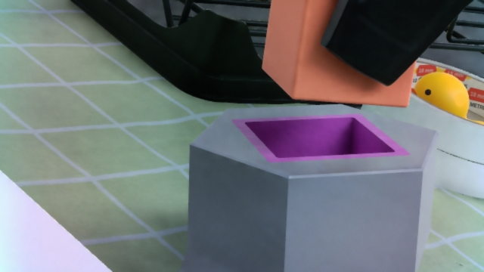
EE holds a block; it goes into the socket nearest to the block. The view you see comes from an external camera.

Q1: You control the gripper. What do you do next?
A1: Swing the block's back end 6° left, pivoting on its leading end. Shift the block 4 mm left and 15 mm away from the camera. Then slide it straight in.
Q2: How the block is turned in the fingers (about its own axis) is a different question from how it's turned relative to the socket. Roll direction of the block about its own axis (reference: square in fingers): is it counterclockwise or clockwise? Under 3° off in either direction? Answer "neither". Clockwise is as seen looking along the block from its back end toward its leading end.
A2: Clockwise
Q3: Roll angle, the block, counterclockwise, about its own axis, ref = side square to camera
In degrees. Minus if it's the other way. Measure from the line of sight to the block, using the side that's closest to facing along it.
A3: 20
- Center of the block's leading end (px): [332, 88]
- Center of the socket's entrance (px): [317, 136]
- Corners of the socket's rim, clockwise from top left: [243, 121], [353, 117], [396, 152], [277, 158]
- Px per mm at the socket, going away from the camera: 0.9
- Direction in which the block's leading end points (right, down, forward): [-0.13, 0.95, 0.27]
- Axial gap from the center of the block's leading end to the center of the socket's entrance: 19 mm
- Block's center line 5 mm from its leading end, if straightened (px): [333, 72]
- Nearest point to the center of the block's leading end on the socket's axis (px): [320, 75]
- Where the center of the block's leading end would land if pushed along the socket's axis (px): [328, 151]
